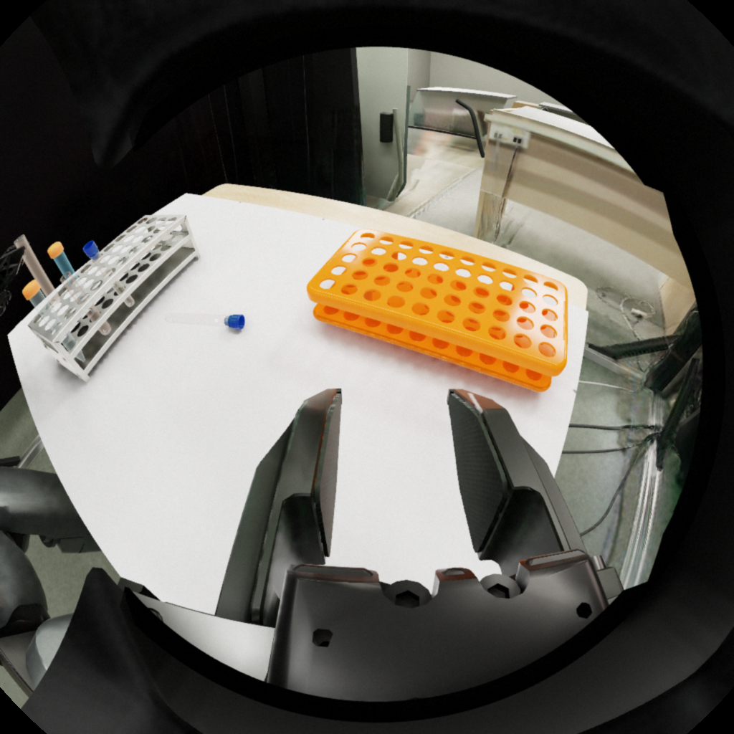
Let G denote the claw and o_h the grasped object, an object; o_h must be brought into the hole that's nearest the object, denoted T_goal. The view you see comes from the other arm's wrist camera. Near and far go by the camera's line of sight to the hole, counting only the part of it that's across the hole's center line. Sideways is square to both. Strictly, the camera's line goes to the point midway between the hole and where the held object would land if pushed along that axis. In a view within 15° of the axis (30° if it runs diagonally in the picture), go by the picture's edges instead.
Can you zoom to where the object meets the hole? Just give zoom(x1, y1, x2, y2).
zoom(0, 240, 100, 340)
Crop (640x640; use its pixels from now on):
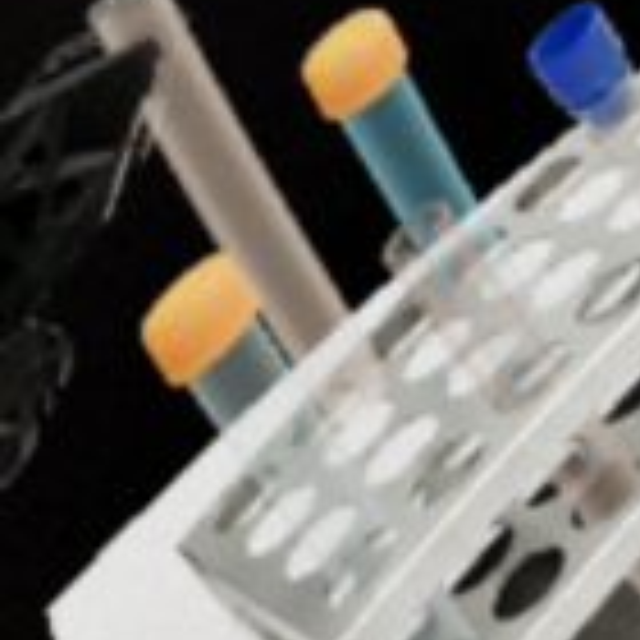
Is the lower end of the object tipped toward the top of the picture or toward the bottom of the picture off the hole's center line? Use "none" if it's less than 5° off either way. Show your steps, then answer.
Lower end at (370, 414)
50 mm back along its center line: (242, 209)
If it were straight, that would be at (236, 216)
The difference has a component of 8.5 px toward the top of the picture
At about 5.38 px/mm, that's 8.5 / 5.38 = 1.6 mm
Its top leans asin(1.6 / 50) = 2° that way, so its lower end points toward the bottom of the picture
Answer: none
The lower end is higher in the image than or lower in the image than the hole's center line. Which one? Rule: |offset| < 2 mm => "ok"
higher
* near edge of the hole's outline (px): (368, 444)
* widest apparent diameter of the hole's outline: 92 px
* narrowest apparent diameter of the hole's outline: 31 px
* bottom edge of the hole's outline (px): (326, 463)
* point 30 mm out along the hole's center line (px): (279, 316)
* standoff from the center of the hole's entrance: 2.4 mm
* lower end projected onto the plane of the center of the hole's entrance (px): (376, 423)
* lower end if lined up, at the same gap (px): (352, 422)
